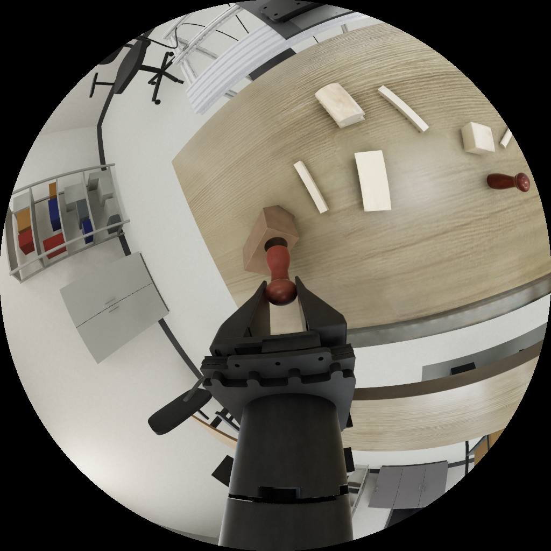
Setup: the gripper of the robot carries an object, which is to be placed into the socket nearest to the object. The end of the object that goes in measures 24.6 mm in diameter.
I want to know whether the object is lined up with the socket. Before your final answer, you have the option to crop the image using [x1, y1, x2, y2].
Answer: [210, 190, 330, 310]
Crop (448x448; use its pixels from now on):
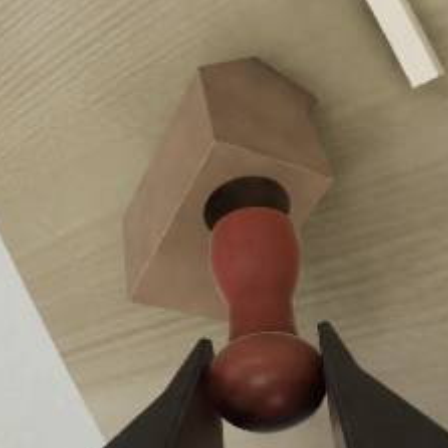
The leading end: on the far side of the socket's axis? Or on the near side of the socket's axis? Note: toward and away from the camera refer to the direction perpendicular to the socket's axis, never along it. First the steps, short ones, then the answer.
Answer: Leading end at (254, 238), socket at (247, 210)
Gap along the axis ≈ 15.9 mm
Pushed straight in, it lands at (244, 201)
Its miss has a component of 9.5 px to the near side
Scale that way ≈ 2.6 px/mm
Offset = 9.5 / 2.6 = 3.7 mm
Final answer: Near side
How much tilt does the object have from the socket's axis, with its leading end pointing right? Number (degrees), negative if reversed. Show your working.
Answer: Leading end at (254, 238)
50 mm back along its center line: (268, 393)
If it were straight, that would be at (290, 389)
The difference has a component of 23.0 px left
At about 4.44 px/mm, that's 23.0 / 4.44 = 5.2 mm
Its back end leans asin(5.2 / 50) = 6° that way, so its leading end points right
Final answer: 6
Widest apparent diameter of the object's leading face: 89 px
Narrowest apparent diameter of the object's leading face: 64 px
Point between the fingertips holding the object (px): (271, 352)
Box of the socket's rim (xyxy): [203, 175, 290, 242]
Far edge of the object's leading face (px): (261, 268)
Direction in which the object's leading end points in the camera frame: [-0.06, -0.77, 0.63]
